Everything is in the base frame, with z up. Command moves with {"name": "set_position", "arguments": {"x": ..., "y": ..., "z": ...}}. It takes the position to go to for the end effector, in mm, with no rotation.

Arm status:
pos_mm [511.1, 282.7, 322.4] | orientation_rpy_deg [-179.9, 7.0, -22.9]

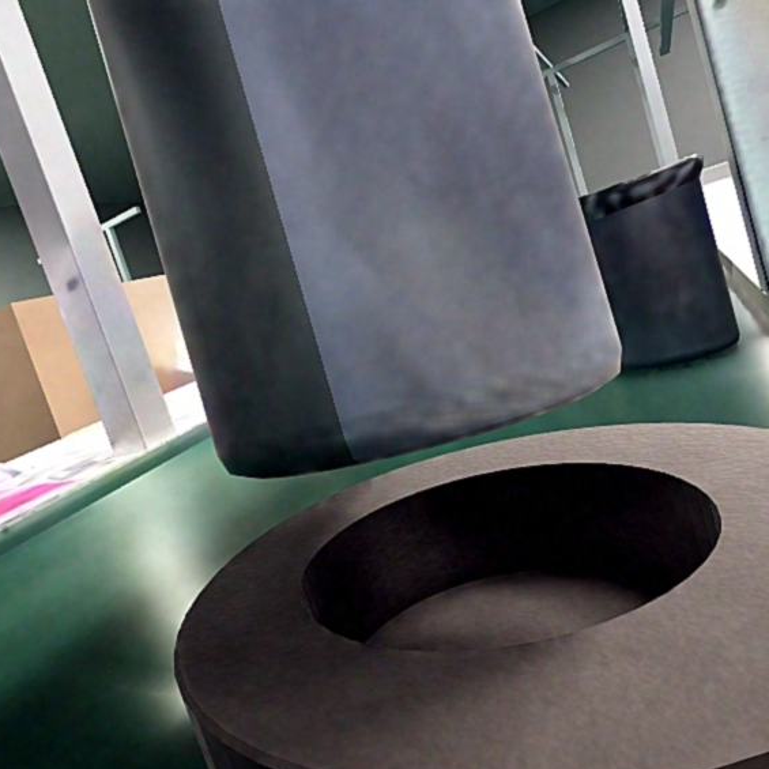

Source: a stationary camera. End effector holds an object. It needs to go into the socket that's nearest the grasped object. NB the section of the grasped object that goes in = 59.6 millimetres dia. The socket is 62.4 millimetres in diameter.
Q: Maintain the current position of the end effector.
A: {"name": "set_position", "arguments": {"x": 511.1, "y": 282.7, "z": 322.4}}
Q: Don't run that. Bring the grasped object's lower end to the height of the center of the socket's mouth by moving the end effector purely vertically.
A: {"name": "set_position", "arguments": {"x": 511.1, "y": 282.7, "z": 300.8}}
